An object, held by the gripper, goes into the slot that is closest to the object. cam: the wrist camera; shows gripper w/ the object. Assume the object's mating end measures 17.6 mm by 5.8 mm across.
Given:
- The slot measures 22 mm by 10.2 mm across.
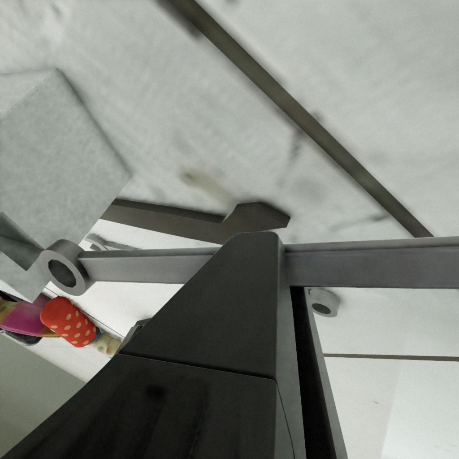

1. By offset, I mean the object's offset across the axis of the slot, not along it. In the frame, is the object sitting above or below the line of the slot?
Below
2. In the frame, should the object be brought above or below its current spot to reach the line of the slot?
Above
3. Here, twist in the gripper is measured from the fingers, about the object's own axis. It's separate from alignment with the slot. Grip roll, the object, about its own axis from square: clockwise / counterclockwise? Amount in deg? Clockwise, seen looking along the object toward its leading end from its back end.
Clockwise, 18 deg
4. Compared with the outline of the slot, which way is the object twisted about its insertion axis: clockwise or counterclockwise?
It's twisted clockwise.
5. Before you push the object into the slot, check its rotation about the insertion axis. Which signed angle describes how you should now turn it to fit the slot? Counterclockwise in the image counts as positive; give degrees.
+18°
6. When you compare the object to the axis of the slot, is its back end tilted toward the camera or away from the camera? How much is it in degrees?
Toward, 5 deg
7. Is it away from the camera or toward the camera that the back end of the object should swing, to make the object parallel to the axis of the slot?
Away
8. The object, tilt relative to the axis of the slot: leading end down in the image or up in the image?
Down
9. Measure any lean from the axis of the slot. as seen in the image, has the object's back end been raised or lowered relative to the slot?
it's been raised.
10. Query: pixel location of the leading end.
x=51, y=268
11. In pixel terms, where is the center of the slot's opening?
x=14, y=242
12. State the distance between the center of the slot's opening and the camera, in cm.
15.6 cm
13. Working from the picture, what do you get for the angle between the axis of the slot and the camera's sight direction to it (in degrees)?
31 deg
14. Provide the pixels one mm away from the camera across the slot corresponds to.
2.7
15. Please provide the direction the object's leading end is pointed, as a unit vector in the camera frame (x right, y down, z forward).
[-0.85, 0.06, 0.53]
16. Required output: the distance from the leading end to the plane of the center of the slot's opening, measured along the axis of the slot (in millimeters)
22.7 mm
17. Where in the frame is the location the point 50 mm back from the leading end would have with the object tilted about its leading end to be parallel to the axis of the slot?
x=170, y=306
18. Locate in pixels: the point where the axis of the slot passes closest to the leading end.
x=54, y=254
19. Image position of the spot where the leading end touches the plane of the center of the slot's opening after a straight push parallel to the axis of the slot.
x=12, y=255
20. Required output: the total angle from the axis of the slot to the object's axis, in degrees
12 deg
